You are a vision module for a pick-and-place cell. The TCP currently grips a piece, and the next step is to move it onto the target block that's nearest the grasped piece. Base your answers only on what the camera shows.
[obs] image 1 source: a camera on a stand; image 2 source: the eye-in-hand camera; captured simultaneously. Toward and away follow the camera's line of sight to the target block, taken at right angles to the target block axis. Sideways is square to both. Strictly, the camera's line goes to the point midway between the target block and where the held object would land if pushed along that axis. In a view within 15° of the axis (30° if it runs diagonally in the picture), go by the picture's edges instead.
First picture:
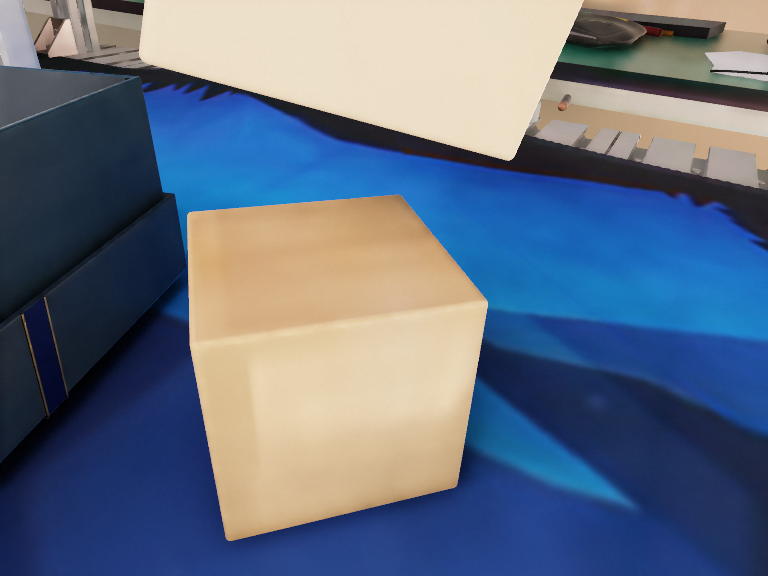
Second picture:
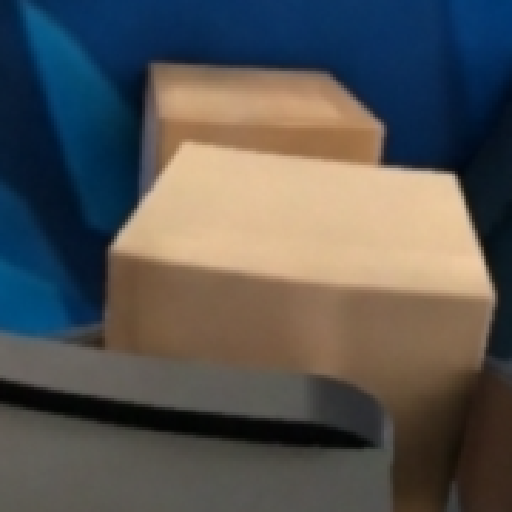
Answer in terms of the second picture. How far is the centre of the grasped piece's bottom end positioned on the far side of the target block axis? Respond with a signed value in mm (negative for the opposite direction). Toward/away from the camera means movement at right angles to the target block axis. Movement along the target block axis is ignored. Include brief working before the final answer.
The second picture: leading end at (303,281), target block at (265,224)
The first picture: leading end at (315,75), target block at (320,250)
Let g be the gap along the axis, d the offset away from the second picture's camera, and s the offset to the right in the second picture
s ≈ 2.4 mm
In the second picture it looks 15.5 mm out along the axis: 0.45 g + 0.89 d - 0.01 s = 15.5
In the first picture it looks 33.6 mm out along the axis: 0.88 g + 0.37 d - 0.3 s = 33.6
Solving: g = 40.2 mm, d = -2.9 mm
So: -2.9

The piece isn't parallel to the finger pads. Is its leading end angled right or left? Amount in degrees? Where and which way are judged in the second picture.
right, 2°

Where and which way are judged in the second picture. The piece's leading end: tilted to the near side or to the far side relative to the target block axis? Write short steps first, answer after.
Leading end at (303,281)
30 mm back along its center line: (294,347)
If it were straight, that would be at (338,350)
The difference has a component of 17.6 px to the near side
At about 4.08 px/mm, that's 17.6 / 4.08 = 4.3 mm
Its tail end leans asin(4.3 / 30) = 8° that way, so its leading end points to the far side
So: far side
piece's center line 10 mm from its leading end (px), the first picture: (329,20)
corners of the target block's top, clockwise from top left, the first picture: (185,210), (401,192), (492,301), (188,345)
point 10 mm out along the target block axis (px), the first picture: (319,211)
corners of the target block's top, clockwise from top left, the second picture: (159,115), (385,124), (359,315), (147,316)
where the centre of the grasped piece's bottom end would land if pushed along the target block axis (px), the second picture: (269,213)
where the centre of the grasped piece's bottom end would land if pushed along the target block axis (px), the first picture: (320,258)

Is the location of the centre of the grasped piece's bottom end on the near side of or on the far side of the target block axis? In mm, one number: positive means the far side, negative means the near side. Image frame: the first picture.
-3.6

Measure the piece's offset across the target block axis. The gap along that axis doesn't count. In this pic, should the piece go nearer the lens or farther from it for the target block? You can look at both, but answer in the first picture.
Farther
